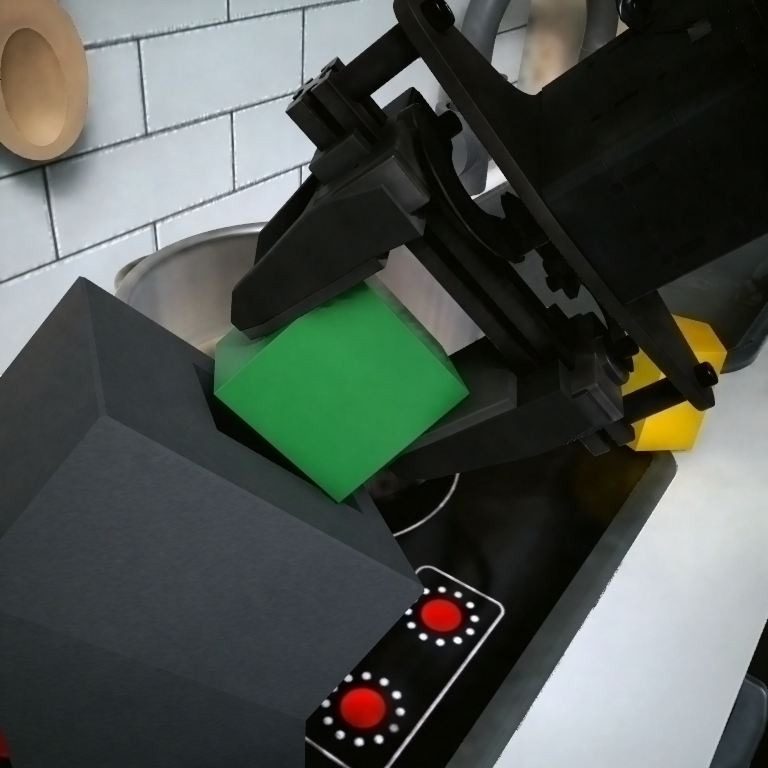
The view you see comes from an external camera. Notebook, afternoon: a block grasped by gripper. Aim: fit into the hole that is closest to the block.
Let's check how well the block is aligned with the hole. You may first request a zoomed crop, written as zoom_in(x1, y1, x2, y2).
zoom_in(90, 260, 430, 600)
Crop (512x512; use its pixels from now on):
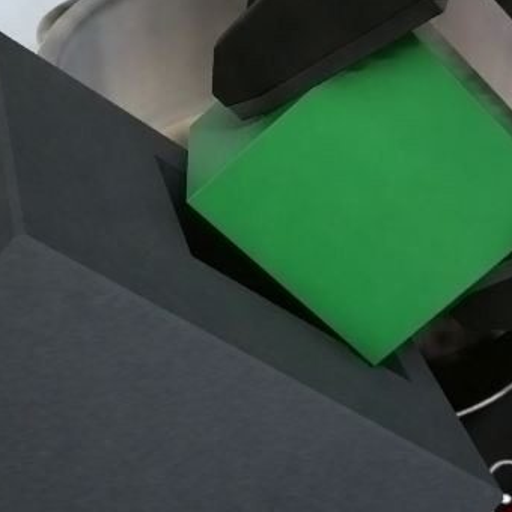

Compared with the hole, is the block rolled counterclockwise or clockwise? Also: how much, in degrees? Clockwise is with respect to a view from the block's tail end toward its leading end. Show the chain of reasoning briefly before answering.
Across its leading end, its midline runs from (187, 161) to (365, 320)
Matched to the hole, that would run from (188, 172) to (361, 308)
So it's rolled about 10° clockwise
=> 10 deg clockwise

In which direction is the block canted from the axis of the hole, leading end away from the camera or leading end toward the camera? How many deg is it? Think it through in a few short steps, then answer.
If it were straight, the block would be seen about 75° from end-on
It's seen about 73° from end-on
Its tail end leans 75 - 73 = 2° toward the camera, so its leading end points away from the camera
=> 2 deg away

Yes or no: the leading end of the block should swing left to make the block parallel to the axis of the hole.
no

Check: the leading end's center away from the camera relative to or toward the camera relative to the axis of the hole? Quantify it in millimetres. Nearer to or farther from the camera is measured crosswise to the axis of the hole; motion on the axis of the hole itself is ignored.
4.5 mm toward

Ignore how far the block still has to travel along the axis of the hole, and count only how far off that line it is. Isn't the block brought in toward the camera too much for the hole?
Yes

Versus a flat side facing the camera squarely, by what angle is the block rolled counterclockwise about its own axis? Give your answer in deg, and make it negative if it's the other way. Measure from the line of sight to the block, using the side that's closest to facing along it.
+22

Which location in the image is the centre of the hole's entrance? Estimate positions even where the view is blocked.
(282, 268)

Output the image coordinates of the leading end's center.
(279, 244)

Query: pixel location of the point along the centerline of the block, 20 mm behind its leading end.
(380, 156)

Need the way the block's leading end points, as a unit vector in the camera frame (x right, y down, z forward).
[-0.75, 0.64, 0.17]

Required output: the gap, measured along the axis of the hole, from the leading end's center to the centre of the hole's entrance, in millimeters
3.7

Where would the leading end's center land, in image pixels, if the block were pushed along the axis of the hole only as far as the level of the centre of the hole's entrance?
(263, 263)

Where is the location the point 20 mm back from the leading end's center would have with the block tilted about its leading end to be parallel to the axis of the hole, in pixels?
(367, 141)

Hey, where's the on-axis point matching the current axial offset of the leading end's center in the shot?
(298, 249)

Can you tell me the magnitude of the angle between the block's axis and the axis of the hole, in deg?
8
